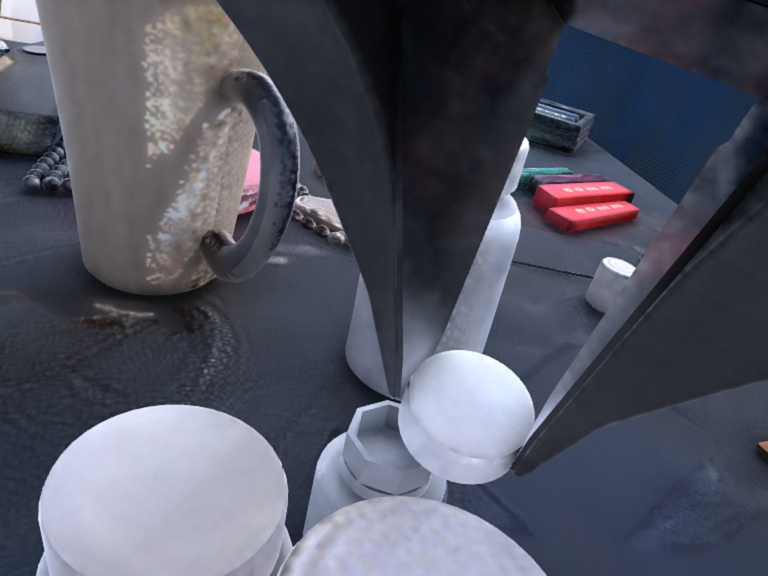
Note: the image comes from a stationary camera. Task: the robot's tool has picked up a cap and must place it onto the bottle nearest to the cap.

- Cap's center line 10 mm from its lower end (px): (470, 402)
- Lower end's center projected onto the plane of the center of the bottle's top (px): (449, 455)
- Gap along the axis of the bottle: 8.2 mm
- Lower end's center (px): (458, 428)
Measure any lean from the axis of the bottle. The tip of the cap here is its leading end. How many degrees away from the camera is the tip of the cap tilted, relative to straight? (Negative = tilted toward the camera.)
13.1°
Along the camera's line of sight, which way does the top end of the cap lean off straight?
Toward the camera
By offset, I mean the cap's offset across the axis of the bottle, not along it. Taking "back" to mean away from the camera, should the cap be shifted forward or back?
back
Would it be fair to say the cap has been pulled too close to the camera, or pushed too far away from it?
pulled
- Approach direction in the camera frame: [-0.19, 0.84, 0.51]
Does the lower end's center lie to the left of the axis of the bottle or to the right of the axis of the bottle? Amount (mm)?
13.0 mm right
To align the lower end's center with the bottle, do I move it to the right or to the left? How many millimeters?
13.0 mm left
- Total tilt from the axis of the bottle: 13.3 degrees
